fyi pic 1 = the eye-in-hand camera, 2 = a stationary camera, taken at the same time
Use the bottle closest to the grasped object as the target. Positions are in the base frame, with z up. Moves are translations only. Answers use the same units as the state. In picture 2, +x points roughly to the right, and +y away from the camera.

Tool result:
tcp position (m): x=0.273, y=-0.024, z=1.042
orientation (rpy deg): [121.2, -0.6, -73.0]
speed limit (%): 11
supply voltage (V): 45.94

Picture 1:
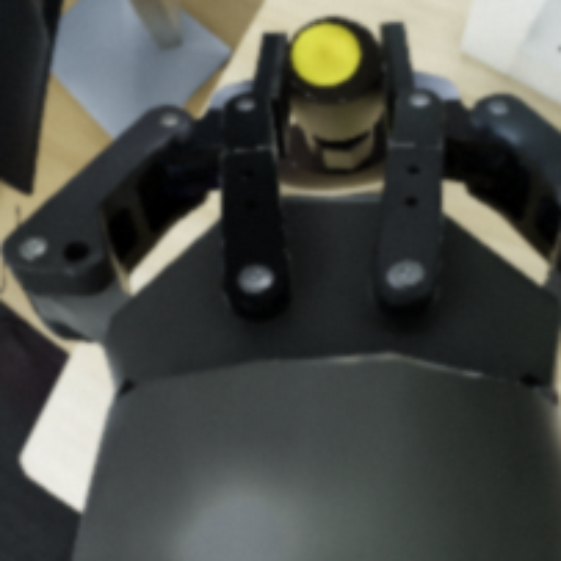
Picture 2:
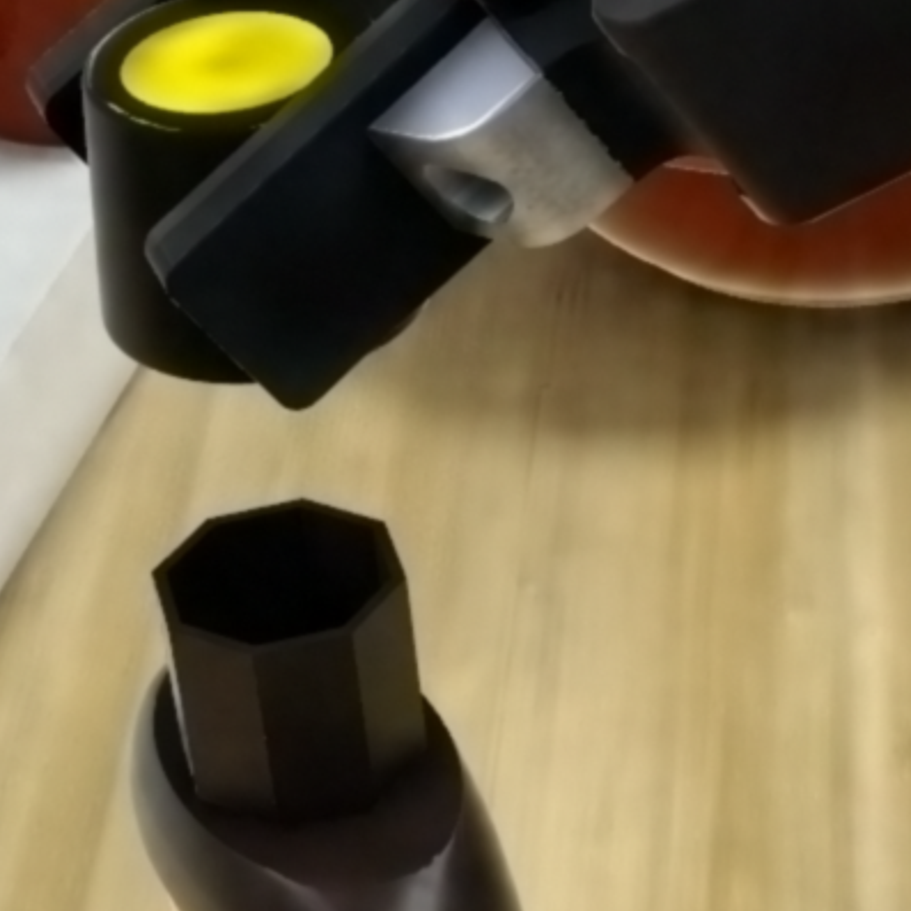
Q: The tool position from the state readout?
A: x=0.273, y=-0.024, z=1.042

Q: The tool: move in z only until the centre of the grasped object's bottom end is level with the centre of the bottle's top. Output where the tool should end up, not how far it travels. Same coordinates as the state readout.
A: x=0.273, y=-0.024, z=1.010
